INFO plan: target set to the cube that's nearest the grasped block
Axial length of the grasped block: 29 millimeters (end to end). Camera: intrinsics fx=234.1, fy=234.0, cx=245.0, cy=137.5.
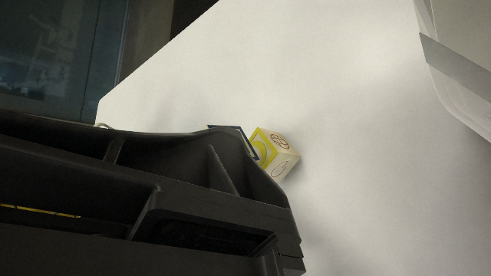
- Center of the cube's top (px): (256, 153)
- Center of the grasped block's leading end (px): (238, 155)
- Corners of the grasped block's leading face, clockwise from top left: (240, 125), (261, 160), (236, 184), (218, 150)
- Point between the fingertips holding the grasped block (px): (218, 147)
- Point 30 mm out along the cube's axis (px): (224, 148)
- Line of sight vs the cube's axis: 45 degrees
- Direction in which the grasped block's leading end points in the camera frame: [0.68, -0.01, 0.73]
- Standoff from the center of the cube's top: 18.9 mm
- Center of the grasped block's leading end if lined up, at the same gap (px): (237, 150)
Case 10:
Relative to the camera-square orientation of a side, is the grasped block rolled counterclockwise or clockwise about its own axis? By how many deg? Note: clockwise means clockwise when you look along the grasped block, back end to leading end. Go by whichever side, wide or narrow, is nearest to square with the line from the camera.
Counterclockwise, 32 degrees
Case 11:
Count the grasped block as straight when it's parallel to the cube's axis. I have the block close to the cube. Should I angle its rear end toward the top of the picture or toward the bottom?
Top
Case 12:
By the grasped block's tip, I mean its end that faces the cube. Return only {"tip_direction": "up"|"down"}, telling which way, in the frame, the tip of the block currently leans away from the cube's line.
{"tip_direction": "up"}
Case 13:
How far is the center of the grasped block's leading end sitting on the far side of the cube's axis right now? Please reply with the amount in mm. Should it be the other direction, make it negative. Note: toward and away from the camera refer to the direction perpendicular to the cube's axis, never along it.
-2.0
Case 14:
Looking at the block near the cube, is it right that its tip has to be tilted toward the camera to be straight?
Yes
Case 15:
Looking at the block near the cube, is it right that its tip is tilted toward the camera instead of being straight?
No
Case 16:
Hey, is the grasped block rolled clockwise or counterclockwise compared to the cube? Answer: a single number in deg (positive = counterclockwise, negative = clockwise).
-12
